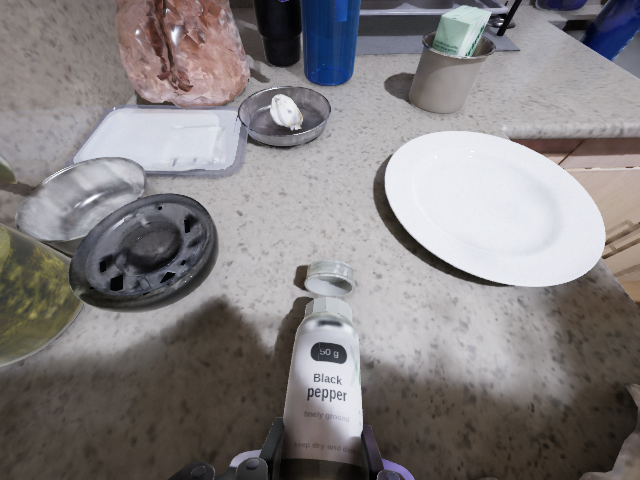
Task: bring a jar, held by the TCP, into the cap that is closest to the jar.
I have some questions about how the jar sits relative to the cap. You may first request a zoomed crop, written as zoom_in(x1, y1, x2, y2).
zoom_in(120, 130, 450, 460)
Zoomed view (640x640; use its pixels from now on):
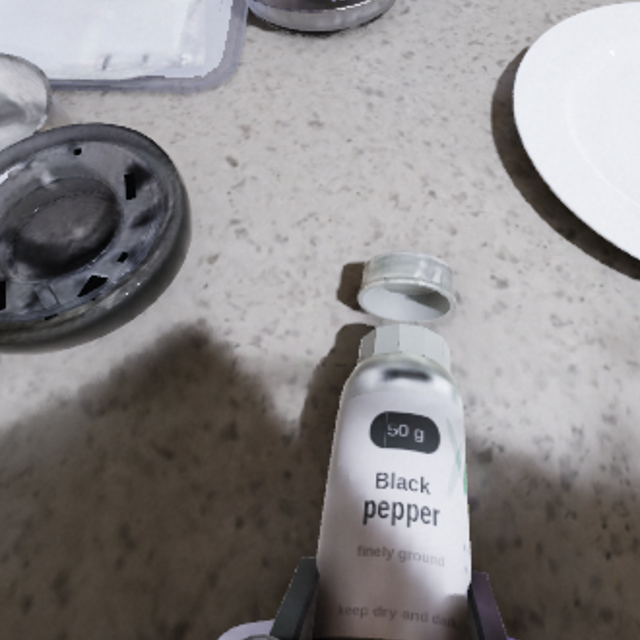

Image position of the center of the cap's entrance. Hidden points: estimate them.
(406, 303)

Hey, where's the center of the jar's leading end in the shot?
(404, 350)

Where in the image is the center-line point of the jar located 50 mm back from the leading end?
(397, 486)

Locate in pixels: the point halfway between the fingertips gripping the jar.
(393, 598)

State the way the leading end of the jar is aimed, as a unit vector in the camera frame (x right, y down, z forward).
[0.07, -0.65, 0.76]

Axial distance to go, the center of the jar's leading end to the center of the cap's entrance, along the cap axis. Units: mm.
20.8 mm

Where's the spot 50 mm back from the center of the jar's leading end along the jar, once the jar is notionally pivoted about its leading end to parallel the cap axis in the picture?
(395, 493)

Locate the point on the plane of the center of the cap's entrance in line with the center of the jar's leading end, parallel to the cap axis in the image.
(407, 303)

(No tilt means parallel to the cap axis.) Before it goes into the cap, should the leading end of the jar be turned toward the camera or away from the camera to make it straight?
toward

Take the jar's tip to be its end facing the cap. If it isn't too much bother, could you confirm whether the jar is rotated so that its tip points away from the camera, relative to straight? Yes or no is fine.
Yes

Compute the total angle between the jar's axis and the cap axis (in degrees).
13°
